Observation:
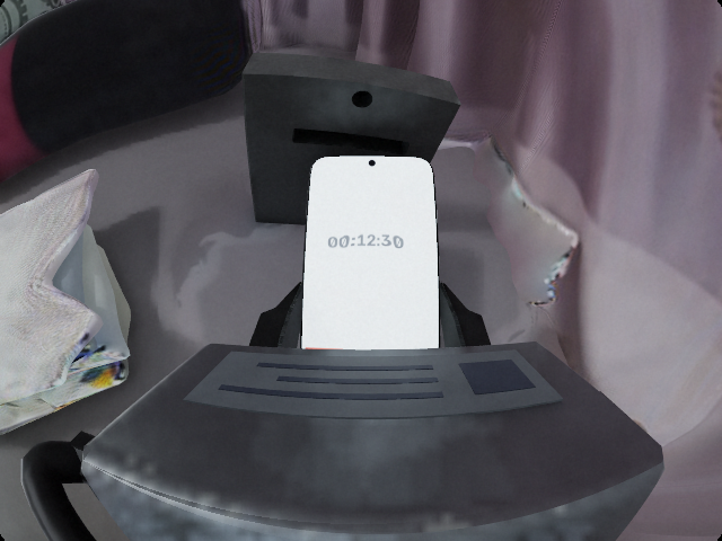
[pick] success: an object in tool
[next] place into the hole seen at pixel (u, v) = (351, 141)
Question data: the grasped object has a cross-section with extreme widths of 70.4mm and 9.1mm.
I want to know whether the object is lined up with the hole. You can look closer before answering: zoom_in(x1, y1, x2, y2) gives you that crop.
zoom_in(130, 10, 520, 400)
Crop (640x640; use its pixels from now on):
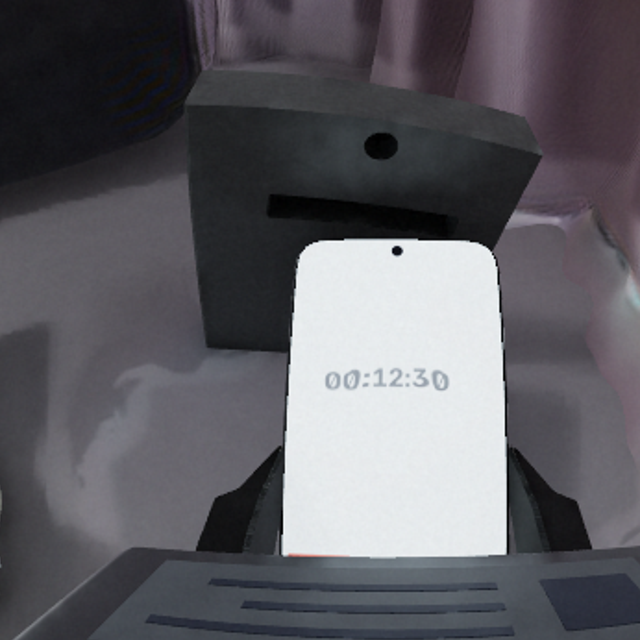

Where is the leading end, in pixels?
(397, 243)

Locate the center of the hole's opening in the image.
(363, 214)

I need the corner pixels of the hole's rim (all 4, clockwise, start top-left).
(266, 193), (460, 217), (451, 238), (265, 217)

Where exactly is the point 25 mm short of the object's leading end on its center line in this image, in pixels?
(396, 306)

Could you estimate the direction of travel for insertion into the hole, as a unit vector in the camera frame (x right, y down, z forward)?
[-0.04, -0.90, 0.44]

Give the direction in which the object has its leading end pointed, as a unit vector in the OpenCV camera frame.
[0.02, -0.98, 0.18]

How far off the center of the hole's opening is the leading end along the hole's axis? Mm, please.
16.4 mm

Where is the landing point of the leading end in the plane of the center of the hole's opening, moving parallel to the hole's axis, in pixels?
(394, 213)

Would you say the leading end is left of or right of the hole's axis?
right

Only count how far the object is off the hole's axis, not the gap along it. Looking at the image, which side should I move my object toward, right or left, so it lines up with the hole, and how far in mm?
Left, 11.4 mm

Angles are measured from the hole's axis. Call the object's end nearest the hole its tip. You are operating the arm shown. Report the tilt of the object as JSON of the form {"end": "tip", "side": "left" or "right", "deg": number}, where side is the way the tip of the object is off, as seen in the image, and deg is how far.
{"end": "tip", "side": "right", "deg": 4.0}

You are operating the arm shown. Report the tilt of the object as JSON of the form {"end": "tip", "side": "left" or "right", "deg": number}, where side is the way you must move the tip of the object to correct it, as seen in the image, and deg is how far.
{"end": "tip", "side": "left", "deg": 4.0}

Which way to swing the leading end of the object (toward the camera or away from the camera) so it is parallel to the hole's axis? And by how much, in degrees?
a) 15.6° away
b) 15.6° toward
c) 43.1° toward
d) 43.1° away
a

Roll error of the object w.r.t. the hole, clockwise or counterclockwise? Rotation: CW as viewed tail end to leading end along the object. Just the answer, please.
counterclockwise
